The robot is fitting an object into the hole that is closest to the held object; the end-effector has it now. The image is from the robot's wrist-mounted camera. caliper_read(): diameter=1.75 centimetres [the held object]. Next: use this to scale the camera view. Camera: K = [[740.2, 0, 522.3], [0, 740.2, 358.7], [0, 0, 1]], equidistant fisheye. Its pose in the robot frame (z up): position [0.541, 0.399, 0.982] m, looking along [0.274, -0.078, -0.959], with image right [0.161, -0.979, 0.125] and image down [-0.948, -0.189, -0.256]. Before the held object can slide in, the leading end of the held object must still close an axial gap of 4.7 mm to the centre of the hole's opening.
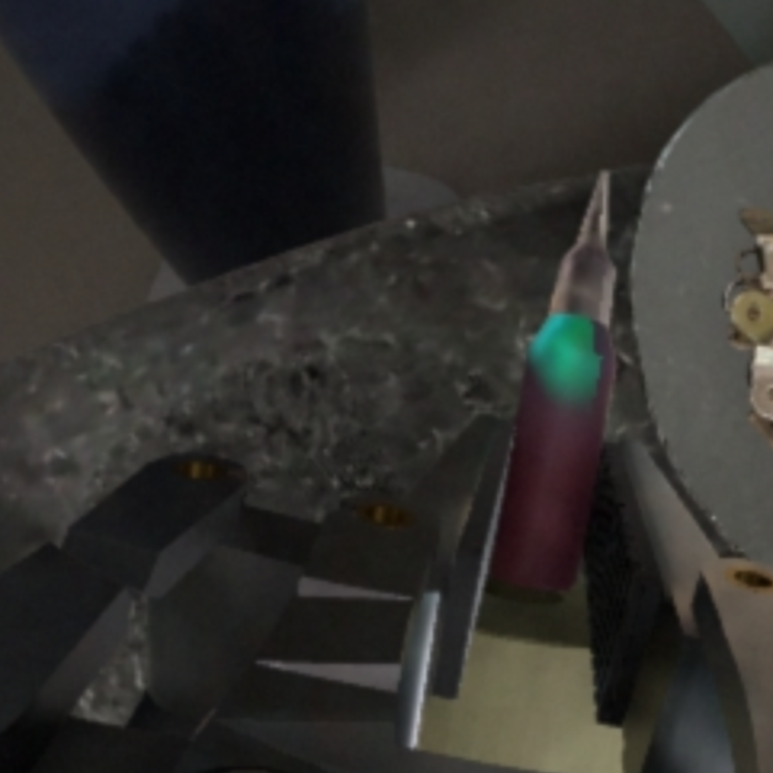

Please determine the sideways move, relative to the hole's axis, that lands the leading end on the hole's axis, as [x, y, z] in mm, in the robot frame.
[2.4, 0.8, -11.0]
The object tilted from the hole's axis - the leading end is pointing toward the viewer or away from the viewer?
Toward
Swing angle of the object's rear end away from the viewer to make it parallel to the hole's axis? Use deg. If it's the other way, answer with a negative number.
-6
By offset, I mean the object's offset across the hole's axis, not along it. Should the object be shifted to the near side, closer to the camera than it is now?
No
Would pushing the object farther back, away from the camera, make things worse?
No
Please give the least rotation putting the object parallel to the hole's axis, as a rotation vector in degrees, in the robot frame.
[0, -6, 1]
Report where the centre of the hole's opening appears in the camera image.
(517, 589)
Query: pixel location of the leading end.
(530, 582)
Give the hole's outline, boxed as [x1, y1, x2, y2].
[469, 576, 563, 604]
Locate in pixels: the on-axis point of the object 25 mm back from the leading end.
(554, 454)
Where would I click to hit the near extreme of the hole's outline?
(514, 601)
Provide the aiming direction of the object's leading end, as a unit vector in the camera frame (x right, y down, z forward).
[-0.18, 0.97, -0.18]
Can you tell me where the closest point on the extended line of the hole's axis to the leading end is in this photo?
(521, 568)
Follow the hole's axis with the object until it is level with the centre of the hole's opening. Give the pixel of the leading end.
(525, 605)
